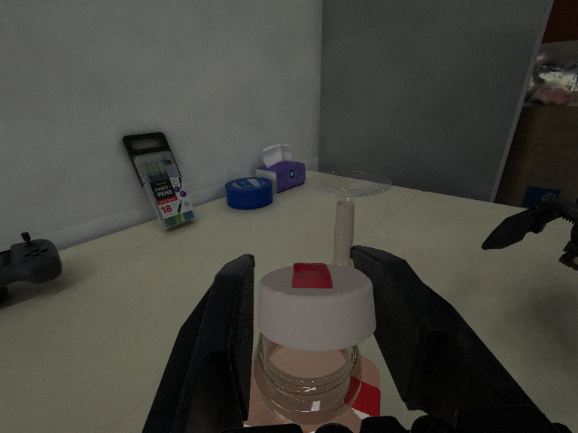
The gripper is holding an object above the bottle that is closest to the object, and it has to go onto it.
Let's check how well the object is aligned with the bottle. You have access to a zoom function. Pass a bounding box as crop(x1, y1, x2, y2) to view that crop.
crop(220, 193, 460, 433)
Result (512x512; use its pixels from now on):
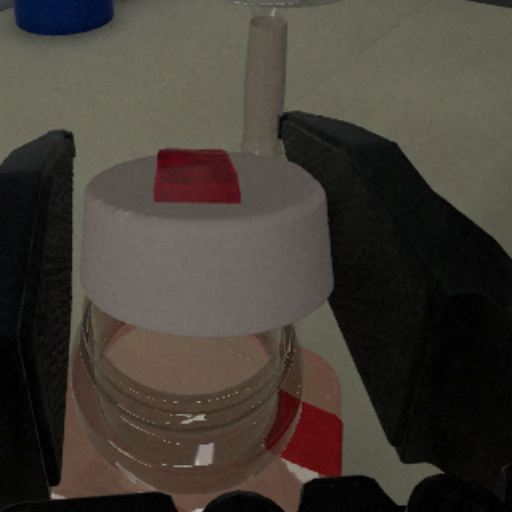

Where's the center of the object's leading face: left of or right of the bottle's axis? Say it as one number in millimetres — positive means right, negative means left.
3

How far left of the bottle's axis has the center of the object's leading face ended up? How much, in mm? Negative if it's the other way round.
-3

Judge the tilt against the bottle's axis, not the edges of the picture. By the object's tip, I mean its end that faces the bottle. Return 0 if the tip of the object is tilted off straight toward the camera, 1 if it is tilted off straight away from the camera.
0

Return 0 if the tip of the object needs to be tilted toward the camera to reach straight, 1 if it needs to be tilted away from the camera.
1

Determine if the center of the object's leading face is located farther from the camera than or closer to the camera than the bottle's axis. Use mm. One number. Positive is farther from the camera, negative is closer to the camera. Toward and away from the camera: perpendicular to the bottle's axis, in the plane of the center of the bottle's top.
-1

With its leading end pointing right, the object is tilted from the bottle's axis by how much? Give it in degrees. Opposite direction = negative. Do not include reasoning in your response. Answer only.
2

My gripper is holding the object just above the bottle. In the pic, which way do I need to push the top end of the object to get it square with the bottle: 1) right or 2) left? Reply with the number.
1
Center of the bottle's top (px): (185, 302)
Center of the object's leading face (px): (205, 267)
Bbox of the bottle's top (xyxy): [81, 230, 292, 401]
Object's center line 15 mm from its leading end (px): (202, 176)
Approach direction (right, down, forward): [0.03, 0.91, 0.40]
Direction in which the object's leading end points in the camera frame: [0.04, 1.00, 0.07]
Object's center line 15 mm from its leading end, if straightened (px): (206, 192)
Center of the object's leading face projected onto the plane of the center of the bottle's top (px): (205, 305)
